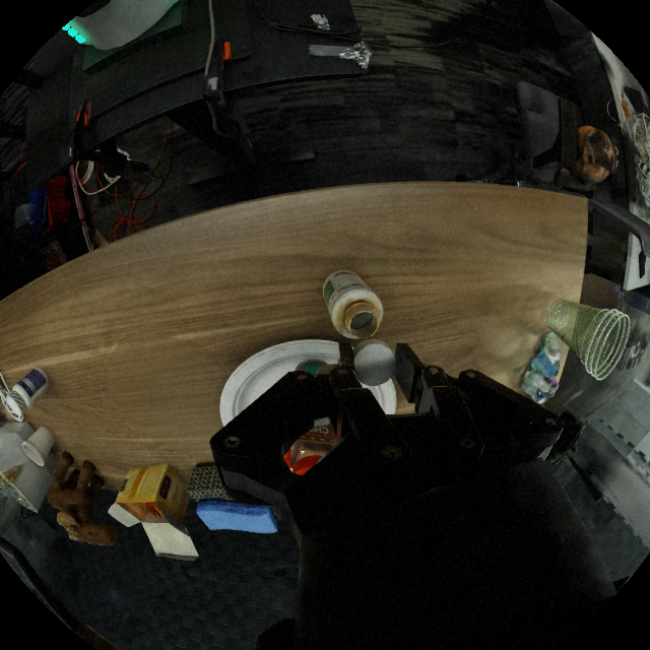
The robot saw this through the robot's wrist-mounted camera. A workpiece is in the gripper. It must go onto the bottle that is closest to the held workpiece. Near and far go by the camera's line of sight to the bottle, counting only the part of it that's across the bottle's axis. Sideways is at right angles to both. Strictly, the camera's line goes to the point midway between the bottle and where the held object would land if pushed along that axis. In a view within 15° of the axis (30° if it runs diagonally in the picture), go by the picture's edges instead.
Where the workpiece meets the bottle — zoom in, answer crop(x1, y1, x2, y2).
crop(310, 280, 420, 390)
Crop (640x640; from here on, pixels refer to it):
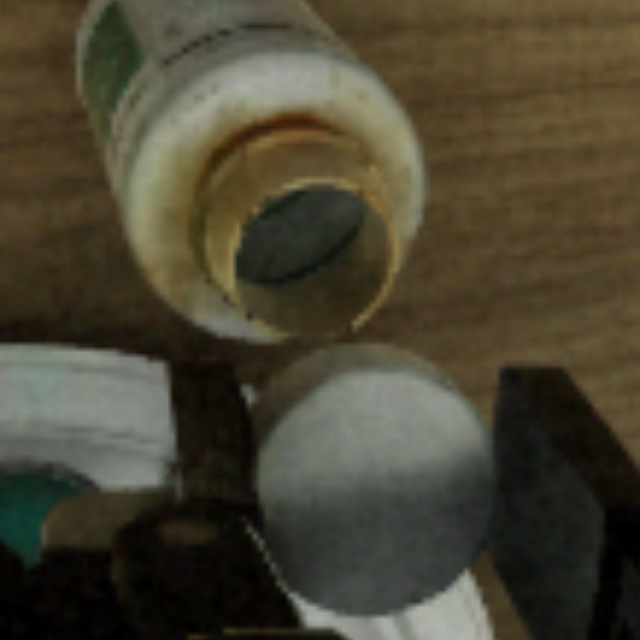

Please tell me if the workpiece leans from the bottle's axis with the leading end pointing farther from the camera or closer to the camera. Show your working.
If it were straight, the workpiece would be seen about 34° from end-on
It's seen about 20° from end-on
Its tail end leans 34 - 20 = 14° closer to the camera, so its leading end points farther from the camera
Answer: farther

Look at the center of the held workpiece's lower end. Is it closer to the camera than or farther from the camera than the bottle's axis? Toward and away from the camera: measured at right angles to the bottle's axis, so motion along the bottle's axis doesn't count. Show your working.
Leading end at (356, 467), bottle at (314, 262)
Gap along the axis ≈ 31.7 mm
Pushed straight on, it lands at (293, 339)
Its miss has a component of 57.5 px farther from the camera
Scale that way ≈ 7.12 px/mm
Offset = 57.5 / 7.12 = 8.1 mm
Answer: farther

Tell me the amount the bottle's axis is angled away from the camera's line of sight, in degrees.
27 degrees

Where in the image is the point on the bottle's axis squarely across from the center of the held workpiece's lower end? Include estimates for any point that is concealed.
(383, 381)
